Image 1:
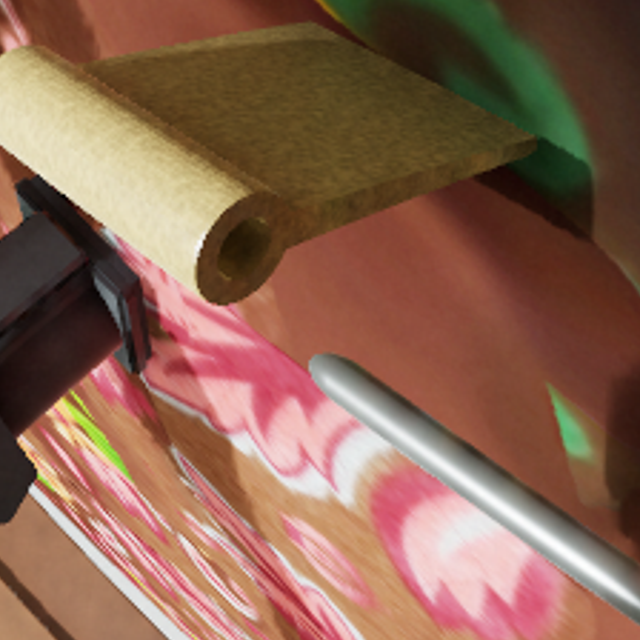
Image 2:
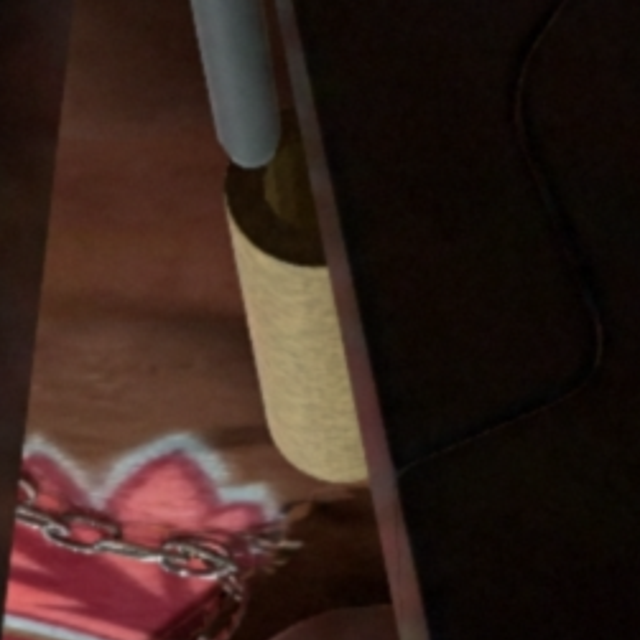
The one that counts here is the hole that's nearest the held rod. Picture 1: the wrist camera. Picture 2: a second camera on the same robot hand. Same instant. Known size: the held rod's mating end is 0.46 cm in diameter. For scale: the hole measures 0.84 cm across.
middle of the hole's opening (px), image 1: [244, 249]
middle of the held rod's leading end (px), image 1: [314, 359]
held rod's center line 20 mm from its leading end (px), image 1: [459, 465]
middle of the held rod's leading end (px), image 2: [253, 155]
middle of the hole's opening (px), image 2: [314, 184]
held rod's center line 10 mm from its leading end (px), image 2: [242, 90]
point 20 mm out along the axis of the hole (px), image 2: [301, 66]
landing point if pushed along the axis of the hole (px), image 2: [272, 272]
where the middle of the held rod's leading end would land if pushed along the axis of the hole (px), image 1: [188, 267]
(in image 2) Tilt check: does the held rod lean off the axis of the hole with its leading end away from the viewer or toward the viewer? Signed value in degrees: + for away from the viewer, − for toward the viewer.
0
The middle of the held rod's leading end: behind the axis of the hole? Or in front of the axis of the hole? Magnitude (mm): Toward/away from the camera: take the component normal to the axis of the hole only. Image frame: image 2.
7.3 mm in front
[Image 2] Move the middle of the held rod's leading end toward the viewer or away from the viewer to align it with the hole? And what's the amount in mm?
7.3 mm away
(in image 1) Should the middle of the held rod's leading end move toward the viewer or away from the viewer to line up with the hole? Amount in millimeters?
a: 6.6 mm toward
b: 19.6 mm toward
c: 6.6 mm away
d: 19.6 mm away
c
